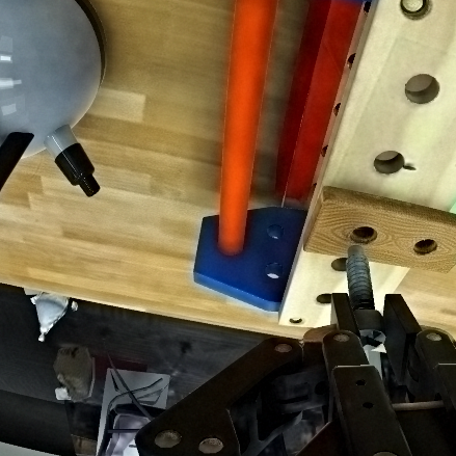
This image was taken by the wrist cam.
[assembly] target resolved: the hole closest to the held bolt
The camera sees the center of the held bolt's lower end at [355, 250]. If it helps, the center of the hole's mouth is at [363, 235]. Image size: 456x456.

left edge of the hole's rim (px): [350, 237]
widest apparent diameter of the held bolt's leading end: 17 px
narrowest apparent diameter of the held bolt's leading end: 12 px
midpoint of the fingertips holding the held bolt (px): [364, 315]
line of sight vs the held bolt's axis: 46.5 deg
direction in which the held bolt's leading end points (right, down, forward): [0.01, -0.80, 0.60]
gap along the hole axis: 7 mm
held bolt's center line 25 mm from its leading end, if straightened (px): [360, 293]
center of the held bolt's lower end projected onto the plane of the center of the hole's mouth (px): [354, 239]
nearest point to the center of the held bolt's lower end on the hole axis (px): [365, 246]
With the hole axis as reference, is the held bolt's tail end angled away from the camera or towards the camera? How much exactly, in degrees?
6.3 deg towards
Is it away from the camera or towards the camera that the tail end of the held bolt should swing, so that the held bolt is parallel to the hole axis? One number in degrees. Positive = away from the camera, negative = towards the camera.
6.3
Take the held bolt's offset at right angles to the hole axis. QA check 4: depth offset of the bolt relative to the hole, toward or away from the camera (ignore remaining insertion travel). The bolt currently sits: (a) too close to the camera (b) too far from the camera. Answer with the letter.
b
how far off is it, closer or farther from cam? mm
farther, 2 mm
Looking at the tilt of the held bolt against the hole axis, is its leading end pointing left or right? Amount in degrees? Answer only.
0.7 deg left
